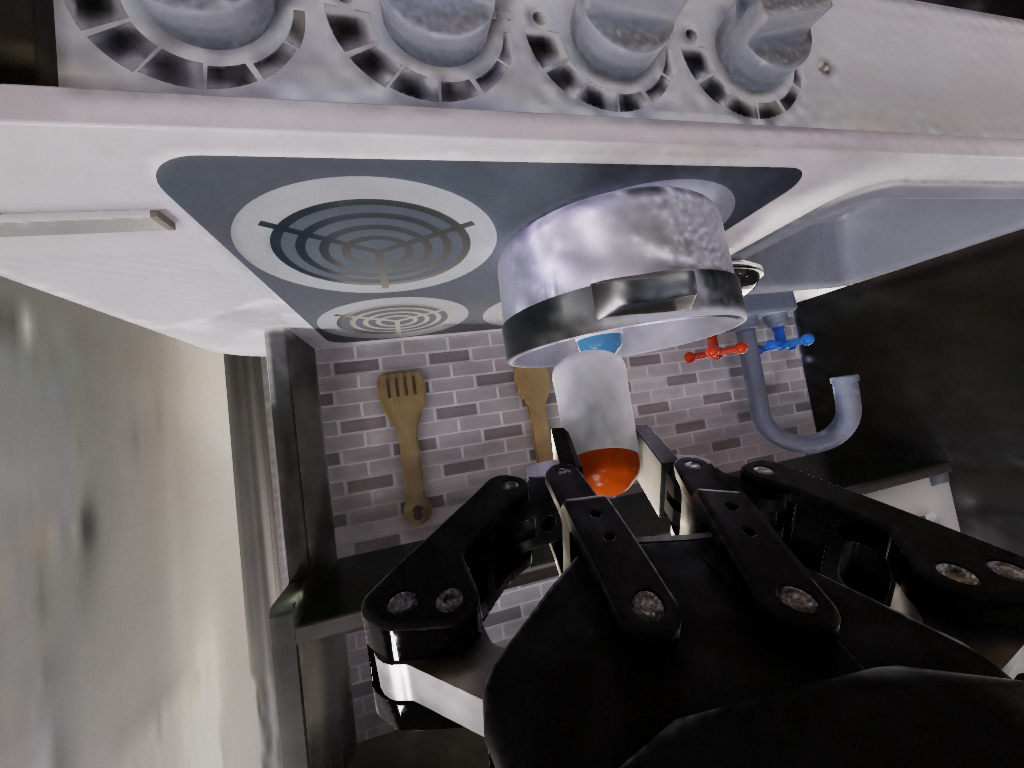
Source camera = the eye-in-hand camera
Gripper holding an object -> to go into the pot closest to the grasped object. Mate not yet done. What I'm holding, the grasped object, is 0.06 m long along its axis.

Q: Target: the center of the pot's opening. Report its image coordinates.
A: x=617, y=347
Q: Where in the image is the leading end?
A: x=587, y=367
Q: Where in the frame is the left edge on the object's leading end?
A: x=553, y=374
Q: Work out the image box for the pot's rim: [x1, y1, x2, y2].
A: [513, 317, 737, 367]
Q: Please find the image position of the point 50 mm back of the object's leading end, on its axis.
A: x=605, y=470
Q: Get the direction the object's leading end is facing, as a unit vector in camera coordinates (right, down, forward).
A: [-0.04, -0.86, 0.51]
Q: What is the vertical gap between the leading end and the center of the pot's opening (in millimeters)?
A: 11 mm
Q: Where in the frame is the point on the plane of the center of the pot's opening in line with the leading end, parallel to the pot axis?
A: x=583, y=345
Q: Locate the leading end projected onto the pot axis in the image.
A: x=620, y=367
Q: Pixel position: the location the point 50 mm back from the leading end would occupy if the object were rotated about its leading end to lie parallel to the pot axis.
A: x=604, y=473
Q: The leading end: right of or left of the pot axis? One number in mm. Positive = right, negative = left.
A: -16
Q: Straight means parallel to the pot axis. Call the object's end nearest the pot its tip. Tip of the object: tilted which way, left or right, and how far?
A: 1.6° to the left
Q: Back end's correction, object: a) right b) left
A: b
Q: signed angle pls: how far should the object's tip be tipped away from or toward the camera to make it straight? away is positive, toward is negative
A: -27.0°
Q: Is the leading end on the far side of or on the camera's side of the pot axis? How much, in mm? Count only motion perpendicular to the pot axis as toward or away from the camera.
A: Hard to tell from this view: somewhere between 42 mm to the camera's side and 24 mm to the camera's side. I'd look again from closer, or from another side.
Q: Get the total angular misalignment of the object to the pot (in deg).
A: 27.0°
